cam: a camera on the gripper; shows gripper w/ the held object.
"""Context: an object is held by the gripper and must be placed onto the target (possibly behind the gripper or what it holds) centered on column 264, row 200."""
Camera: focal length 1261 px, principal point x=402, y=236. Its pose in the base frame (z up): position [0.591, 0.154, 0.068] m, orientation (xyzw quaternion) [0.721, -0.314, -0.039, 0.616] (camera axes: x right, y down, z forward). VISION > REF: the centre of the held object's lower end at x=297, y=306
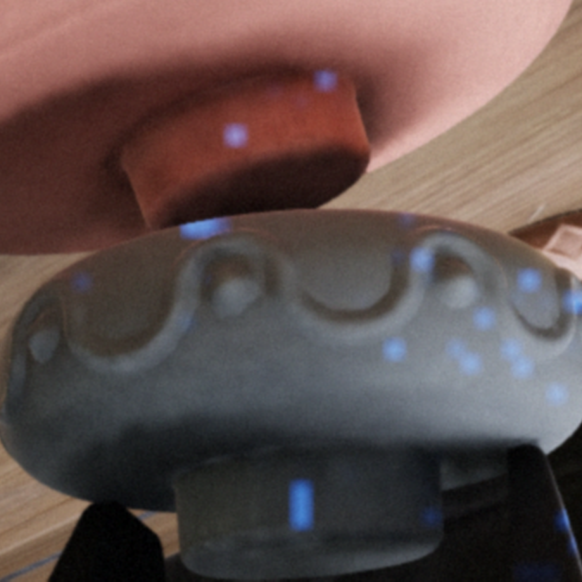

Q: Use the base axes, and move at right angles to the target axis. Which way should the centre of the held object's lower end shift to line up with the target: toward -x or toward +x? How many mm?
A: -x, 0.9 mm
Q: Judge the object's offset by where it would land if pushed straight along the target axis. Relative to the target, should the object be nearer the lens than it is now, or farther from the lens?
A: Farther
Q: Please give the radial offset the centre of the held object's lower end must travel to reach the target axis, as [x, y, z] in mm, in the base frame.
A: [-0.9, -1.9, 0.0]
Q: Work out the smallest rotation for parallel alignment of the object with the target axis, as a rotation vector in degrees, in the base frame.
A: [14, 8, 0]
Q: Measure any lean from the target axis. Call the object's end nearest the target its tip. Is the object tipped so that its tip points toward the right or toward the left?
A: Its tip points toward the right.
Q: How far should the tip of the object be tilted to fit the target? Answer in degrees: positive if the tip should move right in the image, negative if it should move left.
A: -14°
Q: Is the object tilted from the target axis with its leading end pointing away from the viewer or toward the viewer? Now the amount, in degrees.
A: away, 8°
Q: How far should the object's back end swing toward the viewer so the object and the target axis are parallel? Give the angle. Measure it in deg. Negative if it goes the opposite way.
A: -8
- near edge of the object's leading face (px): x=271, y=199
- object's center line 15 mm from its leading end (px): x=306, y=446
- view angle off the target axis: 73°
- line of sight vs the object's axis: 71°
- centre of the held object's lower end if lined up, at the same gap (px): x=301, y=309
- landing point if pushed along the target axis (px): x=260, y=195
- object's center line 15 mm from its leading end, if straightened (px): x=342, y=442
